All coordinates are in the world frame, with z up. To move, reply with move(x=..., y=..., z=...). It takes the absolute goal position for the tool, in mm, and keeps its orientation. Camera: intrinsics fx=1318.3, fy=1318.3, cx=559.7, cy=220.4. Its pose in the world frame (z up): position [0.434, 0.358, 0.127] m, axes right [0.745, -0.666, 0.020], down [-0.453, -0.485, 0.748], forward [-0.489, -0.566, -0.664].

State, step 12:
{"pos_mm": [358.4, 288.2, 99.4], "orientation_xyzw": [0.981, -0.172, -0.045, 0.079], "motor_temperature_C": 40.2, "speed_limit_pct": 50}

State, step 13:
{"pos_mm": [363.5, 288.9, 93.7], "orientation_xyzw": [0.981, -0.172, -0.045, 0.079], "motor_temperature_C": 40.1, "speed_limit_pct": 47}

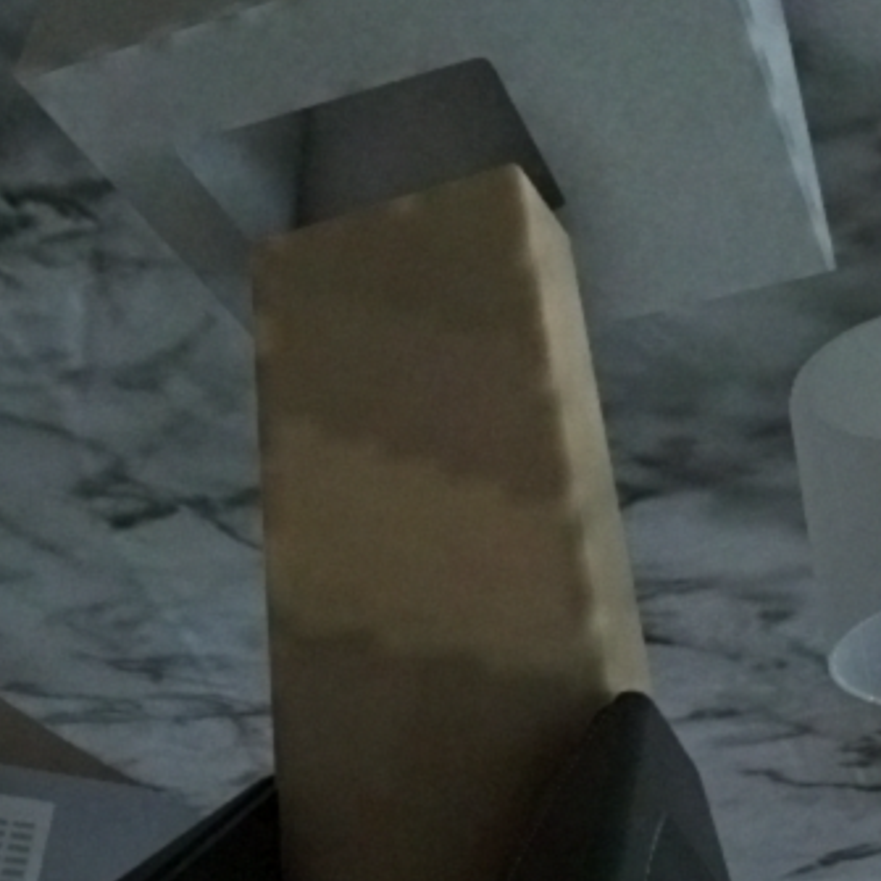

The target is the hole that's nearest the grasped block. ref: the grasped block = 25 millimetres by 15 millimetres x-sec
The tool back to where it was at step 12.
move(x=358.4, y=288.2, z=99.4)
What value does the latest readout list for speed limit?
47%
